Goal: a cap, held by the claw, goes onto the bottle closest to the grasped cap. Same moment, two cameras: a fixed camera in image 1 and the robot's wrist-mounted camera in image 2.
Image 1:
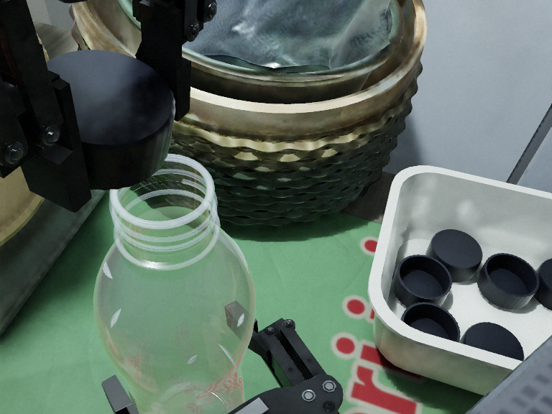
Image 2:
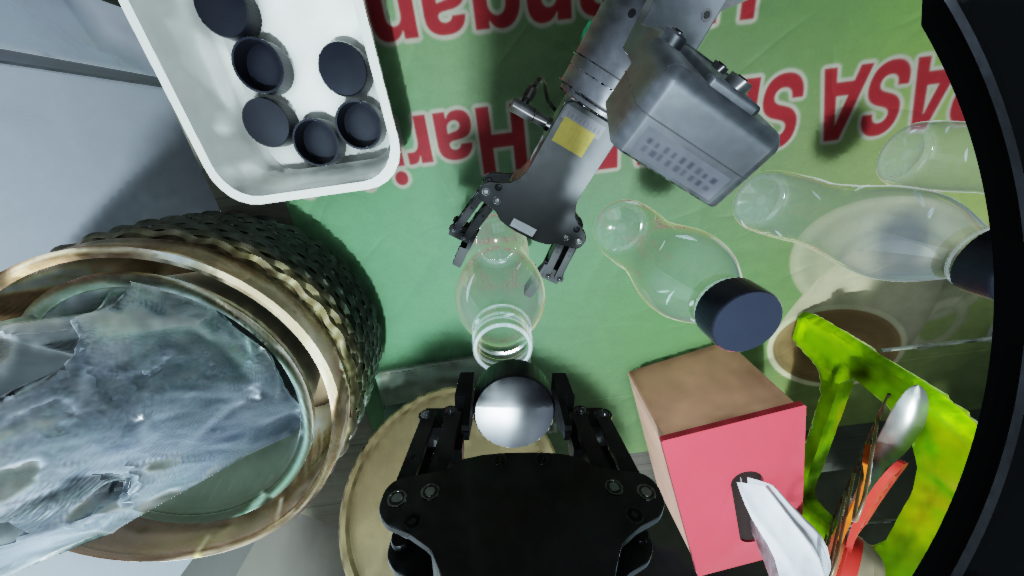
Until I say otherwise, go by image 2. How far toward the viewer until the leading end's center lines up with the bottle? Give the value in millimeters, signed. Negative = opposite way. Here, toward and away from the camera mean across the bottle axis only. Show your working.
Image 2: leading end at (512, 394), bottle at (502, 349)
Image 1: leading end at (102, 138), bottle at (162, 186)
Let g be the gap along the axis, d the offset away from image 2's camera, and s the offset to the right in image 2
s ≈ 3.6 mm
In image 2 it looks 23.5 mm out along the axis: 0.57 g + 0.82 d - 0.01 s = 23.5
In image 1 it looks -16.0 mm across the axis (right is positive): -0.82 d - 0.58 s = -16.0
Solving: g = 16.9 mm, d = 17.0 mm
=> 17.0
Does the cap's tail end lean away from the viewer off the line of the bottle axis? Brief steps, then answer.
If it were straight, the cap would be seen about 42° from end-on
It's seen about 29° from end-on
Its tail end leans 42 - 29 = 13° toward the viewer, so its leading end points away from the viewer
=> No
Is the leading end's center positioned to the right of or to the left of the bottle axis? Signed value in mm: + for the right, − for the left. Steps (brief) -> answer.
Leading end at (512, 394), bottle at (502, 349)
Gap along the axis ≈ 16.6 mm
Pushed straight on, it lands at (510, 374)
Its miss has a component of 6.3 px to the right
Scale that way ≈ 1.77 px/mm
Offset = 6.3 / 1.77 = 3.6 mm
=> 3.6
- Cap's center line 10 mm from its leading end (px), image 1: (102, 114)
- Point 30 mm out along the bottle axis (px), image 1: (153, 112)
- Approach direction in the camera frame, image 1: [-0.07, 0.68, 0.73]
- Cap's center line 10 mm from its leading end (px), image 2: (513, 404)
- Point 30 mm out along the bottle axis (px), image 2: (504, 386)
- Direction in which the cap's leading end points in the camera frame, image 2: [-0.05, -0.21, 0.98]
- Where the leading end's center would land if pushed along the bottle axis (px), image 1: (110, 177)
